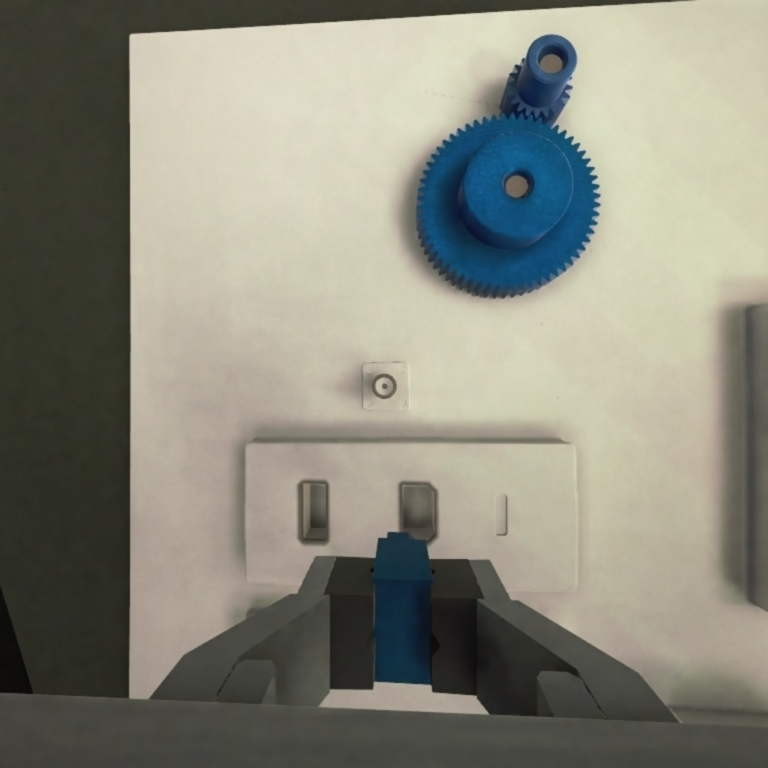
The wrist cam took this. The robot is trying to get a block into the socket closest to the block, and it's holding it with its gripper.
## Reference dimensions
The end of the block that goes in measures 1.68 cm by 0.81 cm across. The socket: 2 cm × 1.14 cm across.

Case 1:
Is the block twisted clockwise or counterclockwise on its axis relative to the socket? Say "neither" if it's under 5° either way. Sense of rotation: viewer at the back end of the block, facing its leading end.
neither
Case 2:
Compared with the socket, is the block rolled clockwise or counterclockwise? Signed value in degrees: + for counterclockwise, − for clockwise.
-1
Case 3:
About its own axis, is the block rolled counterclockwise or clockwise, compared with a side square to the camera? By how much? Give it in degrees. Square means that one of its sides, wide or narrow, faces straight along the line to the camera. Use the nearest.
clockwise, 1°
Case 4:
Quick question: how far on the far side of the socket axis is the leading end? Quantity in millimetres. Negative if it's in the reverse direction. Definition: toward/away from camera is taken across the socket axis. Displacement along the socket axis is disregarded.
3.1
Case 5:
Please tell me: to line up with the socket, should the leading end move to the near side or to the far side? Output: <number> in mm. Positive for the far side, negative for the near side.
-3.1
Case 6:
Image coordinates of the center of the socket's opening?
(418, 513)
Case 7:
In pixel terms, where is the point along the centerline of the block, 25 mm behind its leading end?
(403, 629)
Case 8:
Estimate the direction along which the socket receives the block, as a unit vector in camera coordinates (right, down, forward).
[0.05, 0.01, 1.00]
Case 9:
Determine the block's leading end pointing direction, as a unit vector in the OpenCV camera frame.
[0.04, -0.02, 1.00]
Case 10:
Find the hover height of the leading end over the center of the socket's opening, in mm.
26.5 mm
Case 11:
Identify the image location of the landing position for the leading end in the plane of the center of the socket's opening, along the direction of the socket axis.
(401, 523)
